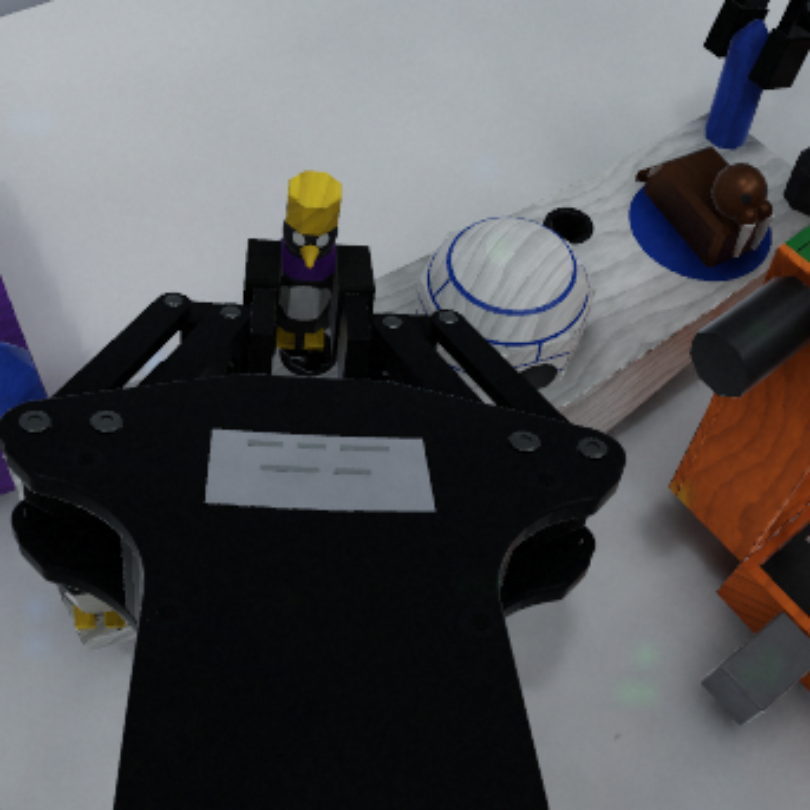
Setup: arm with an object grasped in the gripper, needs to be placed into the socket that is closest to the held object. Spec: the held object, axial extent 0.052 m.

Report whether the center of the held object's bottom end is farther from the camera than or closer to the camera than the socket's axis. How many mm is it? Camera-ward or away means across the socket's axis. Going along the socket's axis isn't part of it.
Closer, 5.5 mm

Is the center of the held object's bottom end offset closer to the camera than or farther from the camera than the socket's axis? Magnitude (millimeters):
Closer, 5.5 mm

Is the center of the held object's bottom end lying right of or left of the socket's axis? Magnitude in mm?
Left, 3.1 mm

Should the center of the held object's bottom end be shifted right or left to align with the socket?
Right

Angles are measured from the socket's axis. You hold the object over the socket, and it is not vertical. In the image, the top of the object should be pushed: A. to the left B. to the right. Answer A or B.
A

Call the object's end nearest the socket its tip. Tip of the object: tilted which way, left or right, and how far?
6° to the left

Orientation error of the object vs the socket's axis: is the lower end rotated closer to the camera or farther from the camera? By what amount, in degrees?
Closer, 1 degree

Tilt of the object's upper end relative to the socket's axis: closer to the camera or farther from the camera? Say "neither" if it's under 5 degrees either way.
neither

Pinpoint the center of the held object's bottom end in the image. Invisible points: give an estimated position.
(295, 350)

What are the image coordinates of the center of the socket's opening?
(309, 352)

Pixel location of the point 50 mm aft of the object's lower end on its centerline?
(314, 193)

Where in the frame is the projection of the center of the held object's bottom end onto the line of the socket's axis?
(308, 330)

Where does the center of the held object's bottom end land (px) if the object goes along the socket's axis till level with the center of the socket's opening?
(296, 371)
